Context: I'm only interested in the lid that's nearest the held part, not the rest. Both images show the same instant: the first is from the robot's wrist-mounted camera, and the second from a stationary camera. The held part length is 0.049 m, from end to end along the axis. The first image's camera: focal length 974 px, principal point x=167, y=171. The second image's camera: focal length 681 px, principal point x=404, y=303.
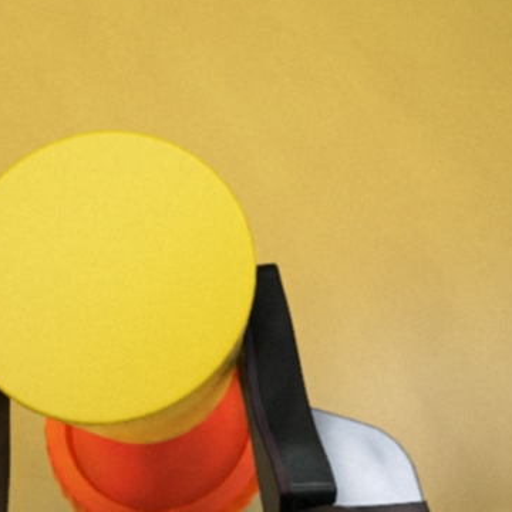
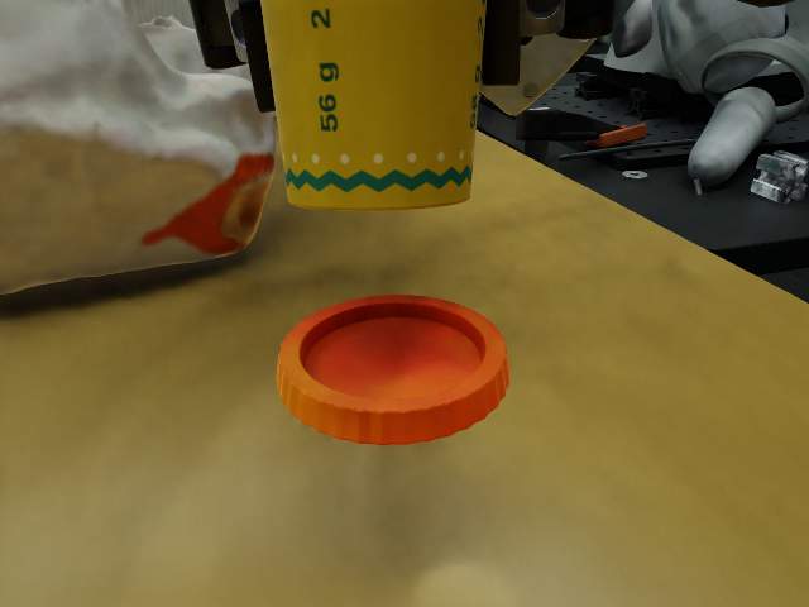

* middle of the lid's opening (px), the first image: x=157, y=413
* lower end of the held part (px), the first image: x=142, y=347
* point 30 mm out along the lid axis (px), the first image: x=135, y=353
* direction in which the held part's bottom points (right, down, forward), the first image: [0.09, 0.39, 0.92]
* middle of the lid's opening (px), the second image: x=392, y=344
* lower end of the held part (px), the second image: x=379, y=200
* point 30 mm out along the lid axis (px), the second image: x=388, y=210
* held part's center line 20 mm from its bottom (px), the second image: x=376, y=90
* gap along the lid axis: 32.0 mm
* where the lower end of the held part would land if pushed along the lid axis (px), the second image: x=385, y=344
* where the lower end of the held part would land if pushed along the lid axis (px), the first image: x=164, y=412

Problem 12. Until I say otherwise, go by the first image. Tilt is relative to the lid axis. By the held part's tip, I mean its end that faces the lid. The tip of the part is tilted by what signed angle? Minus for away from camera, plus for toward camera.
-12°

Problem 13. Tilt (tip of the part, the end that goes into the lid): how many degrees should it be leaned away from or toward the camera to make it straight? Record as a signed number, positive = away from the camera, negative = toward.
-12°

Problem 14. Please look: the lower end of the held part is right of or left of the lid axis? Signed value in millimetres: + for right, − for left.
1.6

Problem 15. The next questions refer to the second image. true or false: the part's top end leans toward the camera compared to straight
false

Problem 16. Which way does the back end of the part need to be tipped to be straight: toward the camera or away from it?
The back end needs to be tipped toward the camera.
